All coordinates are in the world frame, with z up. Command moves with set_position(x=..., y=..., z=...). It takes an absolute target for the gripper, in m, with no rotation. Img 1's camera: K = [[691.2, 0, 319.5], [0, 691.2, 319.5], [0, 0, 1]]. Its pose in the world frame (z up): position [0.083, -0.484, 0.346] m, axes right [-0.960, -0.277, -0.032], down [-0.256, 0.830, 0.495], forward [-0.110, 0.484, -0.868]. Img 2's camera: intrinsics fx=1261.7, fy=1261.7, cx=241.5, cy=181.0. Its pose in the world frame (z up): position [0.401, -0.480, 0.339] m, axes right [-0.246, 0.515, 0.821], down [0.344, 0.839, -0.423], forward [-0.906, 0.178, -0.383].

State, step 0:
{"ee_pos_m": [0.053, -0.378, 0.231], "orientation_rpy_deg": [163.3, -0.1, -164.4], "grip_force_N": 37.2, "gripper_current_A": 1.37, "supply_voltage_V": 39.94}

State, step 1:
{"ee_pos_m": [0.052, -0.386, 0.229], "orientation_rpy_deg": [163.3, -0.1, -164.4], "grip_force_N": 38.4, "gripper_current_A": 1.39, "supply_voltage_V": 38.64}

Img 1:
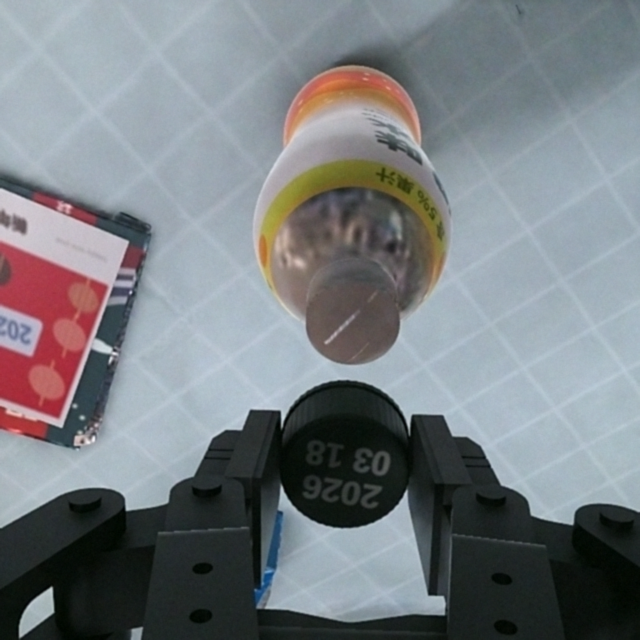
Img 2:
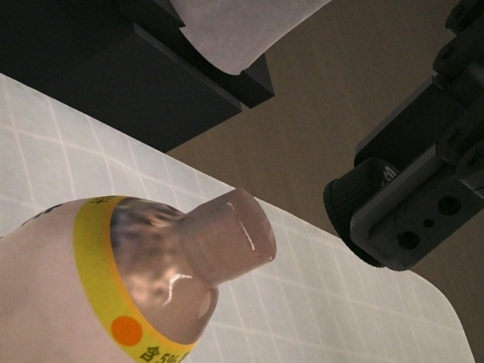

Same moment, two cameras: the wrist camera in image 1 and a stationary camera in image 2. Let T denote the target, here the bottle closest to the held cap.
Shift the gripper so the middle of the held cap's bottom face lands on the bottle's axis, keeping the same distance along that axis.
set_position(x=0.054, y=-0.401, z=0.229)

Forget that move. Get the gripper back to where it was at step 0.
set_position(x=0.053, y=-0.378, z=0.231)

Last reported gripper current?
1.39 A
